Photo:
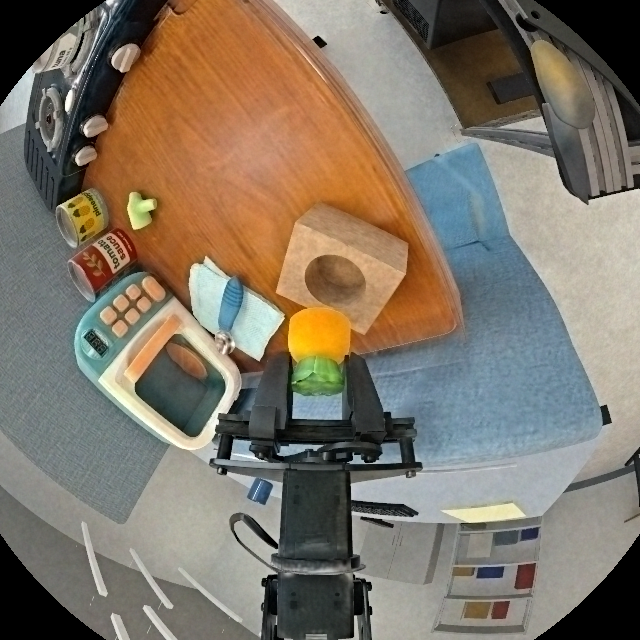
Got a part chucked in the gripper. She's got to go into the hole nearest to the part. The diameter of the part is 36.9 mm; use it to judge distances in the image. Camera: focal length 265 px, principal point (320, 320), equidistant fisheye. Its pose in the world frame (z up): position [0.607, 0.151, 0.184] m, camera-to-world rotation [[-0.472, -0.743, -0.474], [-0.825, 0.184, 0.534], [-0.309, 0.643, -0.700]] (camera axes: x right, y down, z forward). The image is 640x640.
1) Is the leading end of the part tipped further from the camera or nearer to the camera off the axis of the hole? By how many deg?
13 degrees nearer
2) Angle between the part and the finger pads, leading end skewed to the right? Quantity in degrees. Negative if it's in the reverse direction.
2
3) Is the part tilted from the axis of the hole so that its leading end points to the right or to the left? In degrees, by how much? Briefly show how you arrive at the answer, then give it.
Leading end at (320, 322)
30 mm back along its center line: (317, 369)
If it were straight, that would be at (302, 358)
The difference has a component of 18.1 px to the right
At about 1.82 px/mm, that's 18.1 / 1.82 = 9.9 mm
Its tail end leans asin(9.9 / 30) = 19° that way, so its leading end points to the left
=> 19 degrees left
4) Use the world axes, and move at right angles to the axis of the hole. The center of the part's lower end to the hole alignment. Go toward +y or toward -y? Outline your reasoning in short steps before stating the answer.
Move to the right ≈ -2.8 mm, along [-0.75, -0.66, 0.00]
Move further from the camera ≈ -12.5 mm, along [-0.66, 0.75, 0.00]
y: -2.8 × -0.66 + -12.5 × 0.75 = -7.5 mm
=> -y
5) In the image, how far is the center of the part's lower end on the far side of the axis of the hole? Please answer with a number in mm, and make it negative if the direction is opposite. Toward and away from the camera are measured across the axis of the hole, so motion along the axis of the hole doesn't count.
12.5
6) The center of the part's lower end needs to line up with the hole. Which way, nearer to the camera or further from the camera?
nearer
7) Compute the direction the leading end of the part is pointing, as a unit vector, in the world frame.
[0.38, 0.06, -0.92]
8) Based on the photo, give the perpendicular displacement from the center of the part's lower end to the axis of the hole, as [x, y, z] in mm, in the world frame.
[10.3, -7.5, 0.0]
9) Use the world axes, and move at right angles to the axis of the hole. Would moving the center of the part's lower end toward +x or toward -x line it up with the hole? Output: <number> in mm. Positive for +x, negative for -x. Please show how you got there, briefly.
Move to the right ≈ -2.8 mm, along [-0.75, -0.66, 0.00]
Move further from the camera ≈ -12.5 mm, along [-0.66, 0.75, 0.00]
x: -2.8 × -0.75 + -12.5 × -0.66 = 10.4 mm
=> 10.4
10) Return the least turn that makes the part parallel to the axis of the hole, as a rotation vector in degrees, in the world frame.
[-4, 23, 0]
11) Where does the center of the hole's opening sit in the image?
(334, 283)
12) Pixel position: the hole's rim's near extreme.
(346, 258)
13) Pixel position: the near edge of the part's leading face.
(330, 307)
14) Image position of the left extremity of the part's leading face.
(290, 317)
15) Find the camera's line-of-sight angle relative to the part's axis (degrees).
61
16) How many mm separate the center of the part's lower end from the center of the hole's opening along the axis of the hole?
25.8 mm
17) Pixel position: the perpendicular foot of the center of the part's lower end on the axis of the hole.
(322, 307)
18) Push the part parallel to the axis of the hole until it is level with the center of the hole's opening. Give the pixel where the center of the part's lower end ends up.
(331, 298)
